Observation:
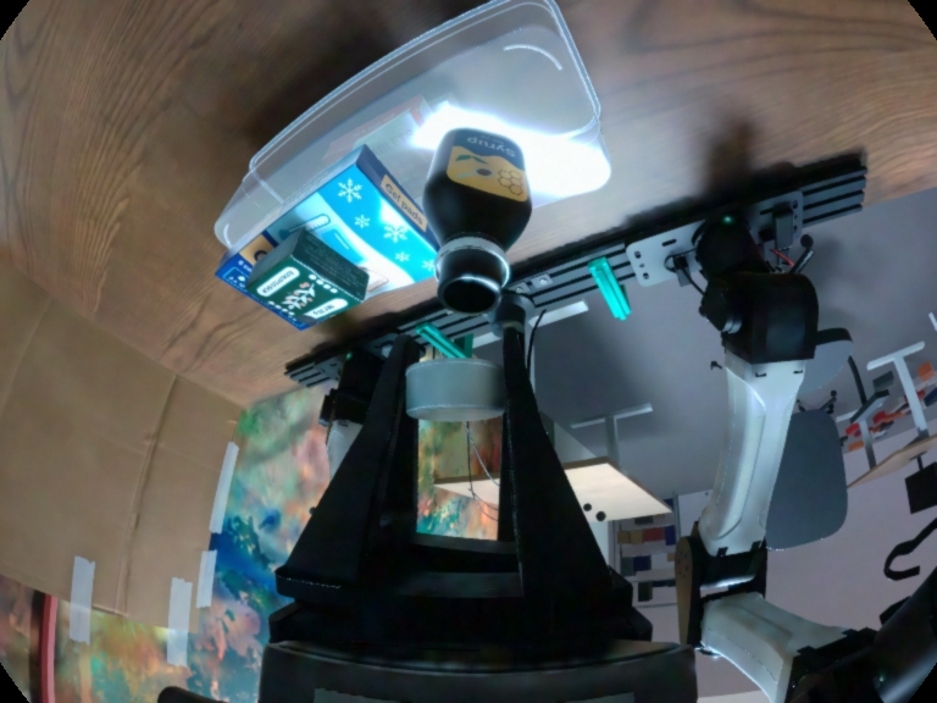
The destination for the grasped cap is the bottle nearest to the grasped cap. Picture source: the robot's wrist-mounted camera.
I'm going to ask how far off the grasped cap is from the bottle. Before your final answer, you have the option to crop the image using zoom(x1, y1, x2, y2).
zoom(290, 180, 600, 490)
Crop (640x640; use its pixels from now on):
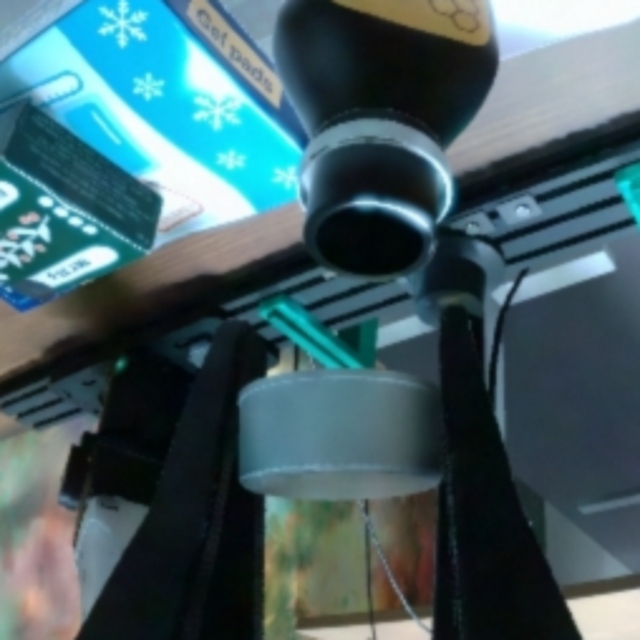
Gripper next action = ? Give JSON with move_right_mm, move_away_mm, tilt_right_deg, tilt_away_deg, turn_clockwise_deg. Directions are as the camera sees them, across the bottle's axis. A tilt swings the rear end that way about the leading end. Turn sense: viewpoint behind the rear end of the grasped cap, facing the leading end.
{"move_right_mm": 2.6, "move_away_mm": 6.7, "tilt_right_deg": -6, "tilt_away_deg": -13, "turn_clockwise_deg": 0}
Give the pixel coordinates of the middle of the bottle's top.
(369, 243)
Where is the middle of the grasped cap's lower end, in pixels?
(339, 397)
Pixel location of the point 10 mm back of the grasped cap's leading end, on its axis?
(340, 462)
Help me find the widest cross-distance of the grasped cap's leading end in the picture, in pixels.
202 px
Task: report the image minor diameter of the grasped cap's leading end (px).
53 px
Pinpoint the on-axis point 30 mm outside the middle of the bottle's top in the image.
(357, 385)
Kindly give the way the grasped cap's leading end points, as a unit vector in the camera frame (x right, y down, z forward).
[-0.02, -0.95, 0.31]
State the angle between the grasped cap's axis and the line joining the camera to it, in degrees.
74.9°
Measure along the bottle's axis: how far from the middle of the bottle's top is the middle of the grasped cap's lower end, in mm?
36.1 mm
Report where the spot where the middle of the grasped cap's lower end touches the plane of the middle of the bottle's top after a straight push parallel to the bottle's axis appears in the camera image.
(357, 217)
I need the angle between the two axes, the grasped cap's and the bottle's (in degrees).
14.6°
